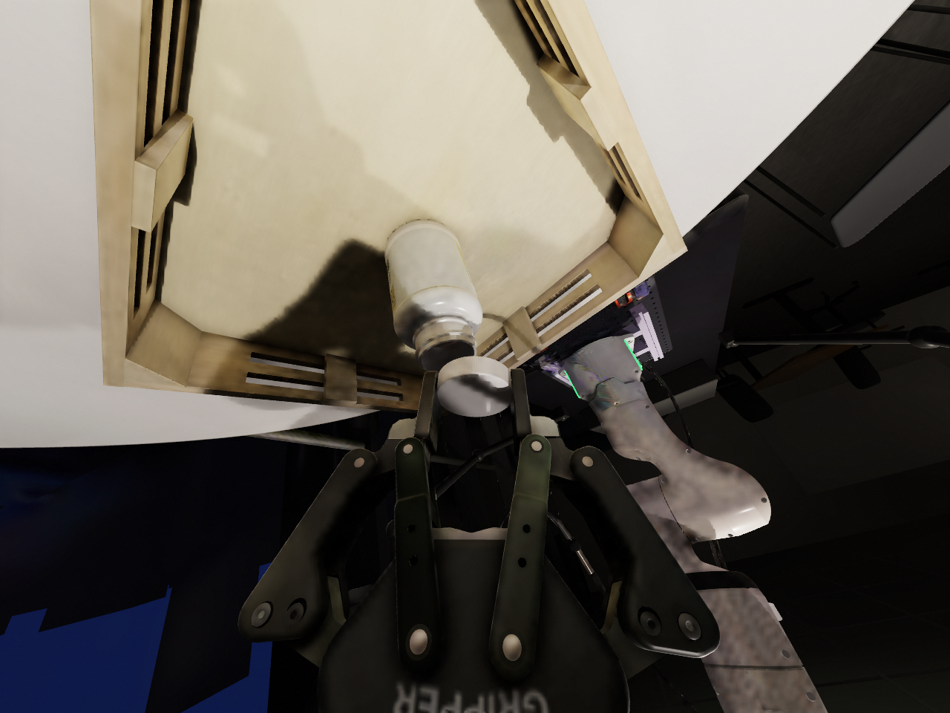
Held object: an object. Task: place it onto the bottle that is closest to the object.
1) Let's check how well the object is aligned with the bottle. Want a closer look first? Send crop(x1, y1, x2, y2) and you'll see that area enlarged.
crop(370, 270, 540, 440)
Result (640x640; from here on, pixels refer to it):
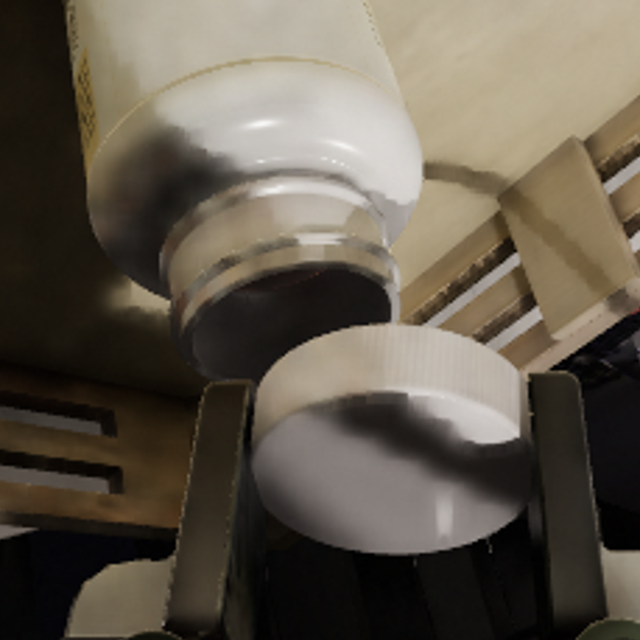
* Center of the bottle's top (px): [293, 330]
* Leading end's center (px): [394, 417]
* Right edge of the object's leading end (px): [535, 407]
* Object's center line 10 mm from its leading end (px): [393, 475]
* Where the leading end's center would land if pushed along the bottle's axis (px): [361, 302]
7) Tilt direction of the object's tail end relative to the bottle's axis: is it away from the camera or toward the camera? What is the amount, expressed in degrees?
Toward, 11.4°
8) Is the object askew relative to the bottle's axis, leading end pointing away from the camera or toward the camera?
Away
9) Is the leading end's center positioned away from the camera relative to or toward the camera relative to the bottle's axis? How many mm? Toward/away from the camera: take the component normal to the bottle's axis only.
Toward, 2.9 mm
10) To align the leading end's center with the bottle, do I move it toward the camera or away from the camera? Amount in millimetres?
Away, 2.9 mm
